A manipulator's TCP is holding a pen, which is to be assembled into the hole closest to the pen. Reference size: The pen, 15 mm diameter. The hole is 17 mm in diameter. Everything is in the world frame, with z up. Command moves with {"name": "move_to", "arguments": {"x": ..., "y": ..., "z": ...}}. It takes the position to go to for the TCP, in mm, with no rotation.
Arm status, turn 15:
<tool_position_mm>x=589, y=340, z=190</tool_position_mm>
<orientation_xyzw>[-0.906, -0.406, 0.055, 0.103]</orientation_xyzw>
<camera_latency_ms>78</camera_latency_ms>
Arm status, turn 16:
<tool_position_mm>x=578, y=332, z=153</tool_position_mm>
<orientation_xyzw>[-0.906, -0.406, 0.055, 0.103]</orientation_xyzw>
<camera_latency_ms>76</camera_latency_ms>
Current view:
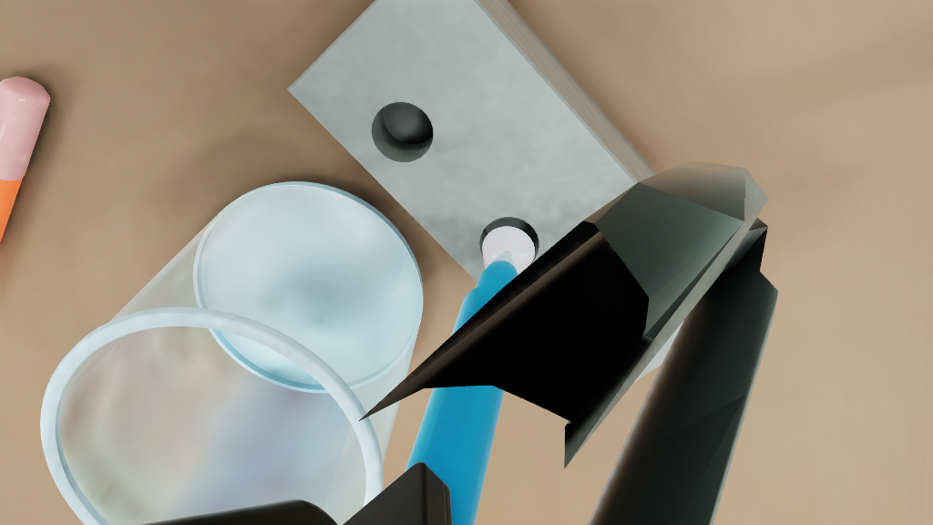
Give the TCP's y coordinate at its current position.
332
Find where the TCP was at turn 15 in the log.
x=589, y=340, z=190
